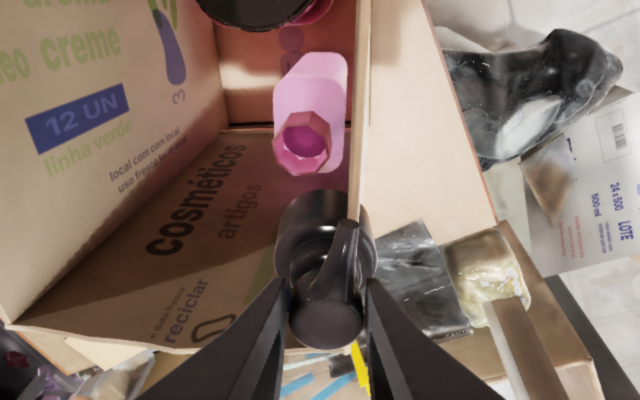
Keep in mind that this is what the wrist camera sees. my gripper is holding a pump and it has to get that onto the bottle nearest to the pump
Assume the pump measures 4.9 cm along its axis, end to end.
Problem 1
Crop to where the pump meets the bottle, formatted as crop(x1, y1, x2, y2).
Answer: crop(190, 90, 490, 390)
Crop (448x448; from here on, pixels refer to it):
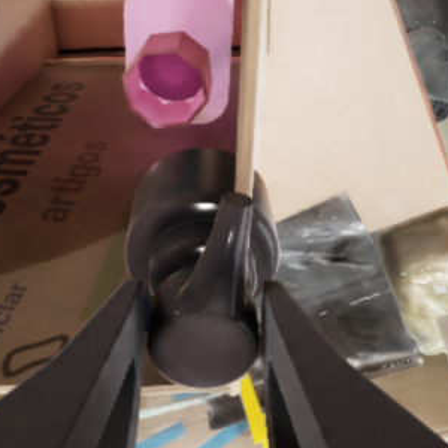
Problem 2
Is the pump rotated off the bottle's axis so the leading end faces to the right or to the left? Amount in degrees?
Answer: left, 4°
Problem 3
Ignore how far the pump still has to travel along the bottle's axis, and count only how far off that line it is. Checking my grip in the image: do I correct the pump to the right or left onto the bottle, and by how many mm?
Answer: Left, 18.1 mm
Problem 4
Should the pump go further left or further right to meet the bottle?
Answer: left
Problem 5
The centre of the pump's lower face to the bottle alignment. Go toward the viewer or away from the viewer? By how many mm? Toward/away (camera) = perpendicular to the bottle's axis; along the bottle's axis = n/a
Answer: toward, 6.6 mm
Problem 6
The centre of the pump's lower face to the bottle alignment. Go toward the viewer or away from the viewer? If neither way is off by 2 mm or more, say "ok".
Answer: toward
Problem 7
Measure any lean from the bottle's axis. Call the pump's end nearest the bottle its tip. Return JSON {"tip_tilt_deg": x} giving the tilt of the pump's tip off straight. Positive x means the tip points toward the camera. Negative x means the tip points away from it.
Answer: {"tip_tilt_deg": -2}
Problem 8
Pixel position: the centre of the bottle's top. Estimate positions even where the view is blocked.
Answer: [165, 90]
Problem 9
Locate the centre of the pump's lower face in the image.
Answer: [201, 208]
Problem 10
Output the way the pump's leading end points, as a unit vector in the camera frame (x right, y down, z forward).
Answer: [0.00, -0.47, 0.88]
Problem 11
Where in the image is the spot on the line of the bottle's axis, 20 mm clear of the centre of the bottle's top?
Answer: [156, 115]
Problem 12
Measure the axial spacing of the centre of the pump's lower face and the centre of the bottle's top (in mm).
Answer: 54.1 mm
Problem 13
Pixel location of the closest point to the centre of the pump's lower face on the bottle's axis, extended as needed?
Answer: [137, 171]
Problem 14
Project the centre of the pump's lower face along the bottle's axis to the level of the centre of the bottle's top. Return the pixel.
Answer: [213, 120]
